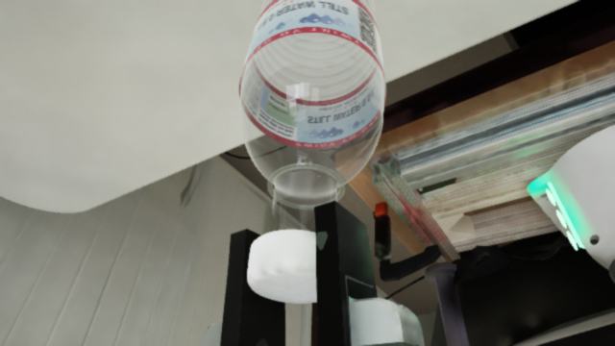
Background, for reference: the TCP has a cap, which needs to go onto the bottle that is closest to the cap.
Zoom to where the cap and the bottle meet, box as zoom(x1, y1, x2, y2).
zoom(230, 170, 370, 310)
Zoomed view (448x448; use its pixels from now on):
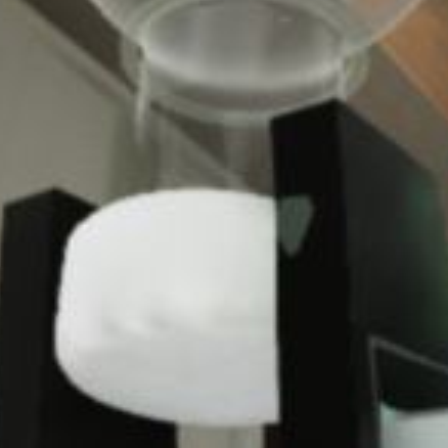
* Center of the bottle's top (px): (240, 138)
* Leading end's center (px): (213, 261)
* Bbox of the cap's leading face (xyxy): [68, 186, 360, 322]
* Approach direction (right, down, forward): [0.04, -0.79, 0.61]
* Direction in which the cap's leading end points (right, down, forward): [0.05, -0.77, 0.63]
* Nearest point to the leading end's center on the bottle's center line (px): (234, 270)
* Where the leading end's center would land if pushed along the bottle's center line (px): (222, 128)

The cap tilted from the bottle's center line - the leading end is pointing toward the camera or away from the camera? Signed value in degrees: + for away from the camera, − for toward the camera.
1

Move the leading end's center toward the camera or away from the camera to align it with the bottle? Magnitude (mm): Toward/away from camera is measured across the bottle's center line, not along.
2 mm away

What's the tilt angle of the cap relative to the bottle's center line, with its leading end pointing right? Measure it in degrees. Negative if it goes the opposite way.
1

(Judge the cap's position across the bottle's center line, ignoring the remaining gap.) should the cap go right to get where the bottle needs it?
yes

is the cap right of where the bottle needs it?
no
